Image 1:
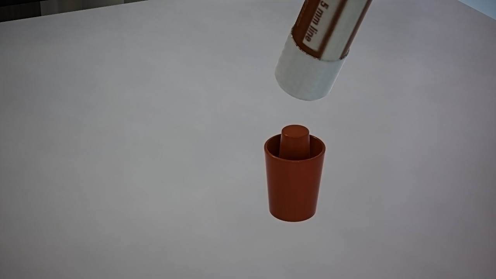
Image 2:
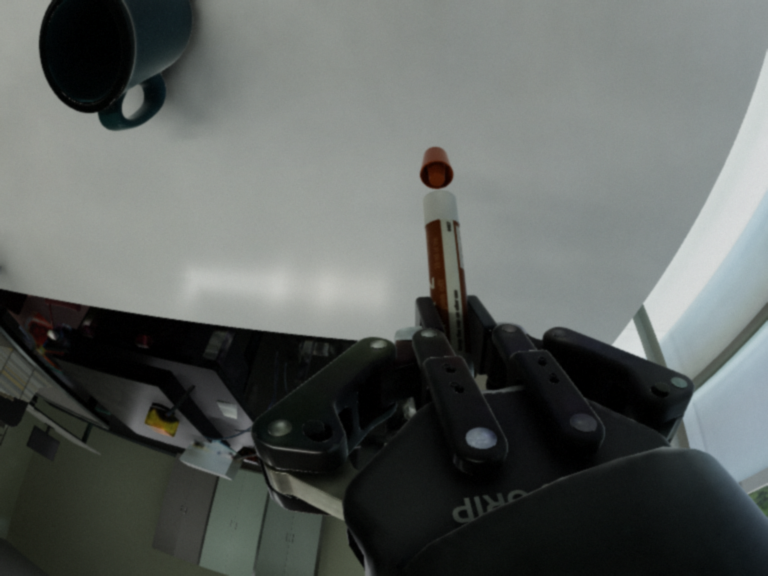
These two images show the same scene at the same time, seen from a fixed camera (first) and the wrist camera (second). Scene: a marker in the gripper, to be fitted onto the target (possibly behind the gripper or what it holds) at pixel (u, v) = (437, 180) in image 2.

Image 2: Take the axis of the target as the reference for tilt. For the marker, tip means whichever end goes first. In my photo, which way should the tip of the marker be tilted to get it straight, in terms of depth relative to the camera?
Away from the camera
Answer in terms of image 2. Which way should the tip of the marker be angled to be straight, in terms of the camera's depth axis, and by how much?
Away from the camera, 24°
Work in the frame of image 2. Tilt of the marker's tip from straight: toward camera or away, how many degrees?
Toward, 24°
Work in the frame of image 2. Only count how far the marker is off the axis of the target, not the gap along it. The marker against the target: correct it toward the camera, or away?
toward the camera
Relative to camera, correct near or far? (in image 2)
Near
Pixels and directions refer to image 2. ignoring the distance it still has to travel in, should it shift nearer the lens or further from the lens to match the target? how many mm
nearer the lens, 1.7 mm
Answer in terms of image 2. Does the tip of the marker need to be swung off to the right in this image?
Yes.
